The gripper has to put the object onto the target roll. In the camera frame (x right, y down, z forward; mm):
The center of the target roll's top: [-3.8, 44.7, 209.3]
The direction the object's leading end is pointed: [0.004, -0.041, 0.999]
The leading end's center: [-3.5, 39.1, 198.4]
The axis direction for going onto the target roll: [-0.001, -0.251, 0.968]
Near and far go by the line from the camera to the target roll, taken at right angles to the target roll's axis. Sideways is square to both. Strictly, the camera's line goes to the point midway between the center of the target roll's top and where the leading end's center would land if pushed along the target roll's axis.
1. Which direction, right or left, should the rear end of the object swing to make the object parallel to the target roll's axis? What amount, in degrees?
Right, 1°
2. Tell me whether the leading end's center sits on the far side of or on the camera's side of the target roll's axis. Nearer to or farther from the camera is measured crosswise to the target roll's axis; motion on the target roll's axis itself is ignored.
Camera's side
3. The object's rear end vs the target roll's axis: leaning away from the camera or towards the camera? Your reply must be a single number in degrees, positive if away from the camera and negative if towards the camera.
-12
